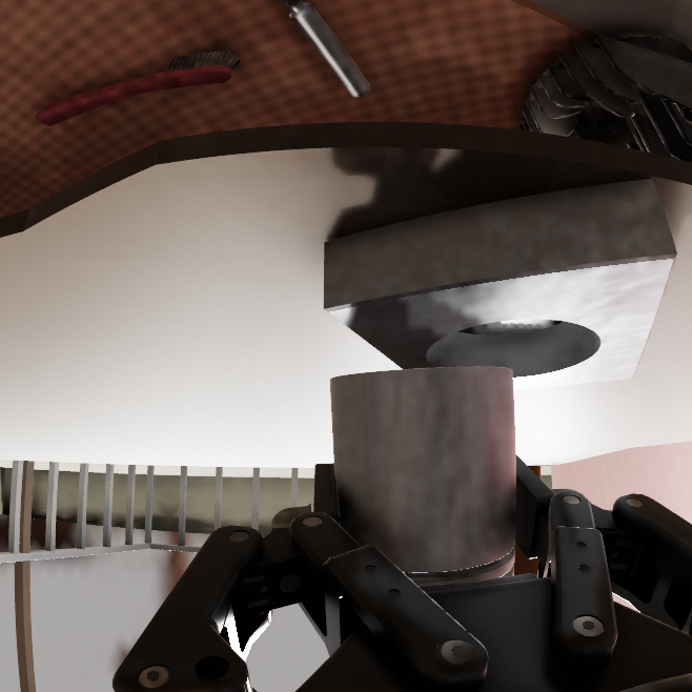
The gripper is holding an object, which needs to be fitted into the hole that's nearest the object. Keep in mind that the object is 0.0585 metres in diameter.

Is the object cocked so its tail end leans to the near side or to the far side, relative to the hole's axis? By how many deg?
Far side, 13°
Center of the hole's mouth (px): (514, 353)
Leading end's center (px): (421, 374)
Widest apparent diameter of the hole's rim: 175 px
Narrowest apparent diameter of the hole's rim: 57 px
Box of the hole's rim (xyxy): [426, 319, 601, 378]
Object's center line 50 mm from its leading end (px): (426, 527)
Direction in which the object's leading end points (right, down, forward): [-0.05, -1.00, -0.03]
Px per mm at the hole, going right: 2.9
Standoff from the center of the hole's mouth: 7.7 mm
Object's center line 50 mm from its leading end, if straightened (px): (423, 533)
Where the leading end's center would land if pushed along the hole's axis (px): (420, 351)
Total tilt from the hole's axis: 13°
